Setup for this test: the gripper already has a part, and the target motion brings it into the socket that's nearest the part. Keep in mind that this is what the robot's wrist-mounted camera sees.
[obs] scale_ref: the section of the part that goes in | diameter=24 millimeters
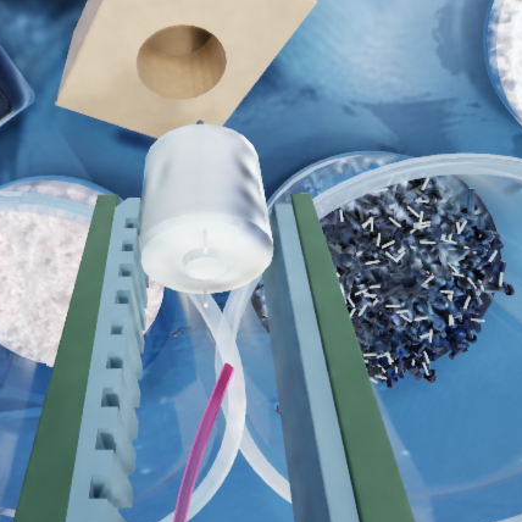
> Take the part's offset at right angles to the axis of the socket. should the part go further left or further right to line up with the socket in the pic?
further left
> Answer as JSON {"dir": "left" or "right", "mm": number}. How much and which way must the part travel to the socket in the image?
{"dir": "left", "mm": 2.8}
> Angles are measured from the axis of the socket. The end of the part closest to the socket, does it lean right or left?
It leans right.
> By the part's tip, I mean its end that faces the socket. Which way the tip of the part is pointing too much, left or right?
It points too much to the right.
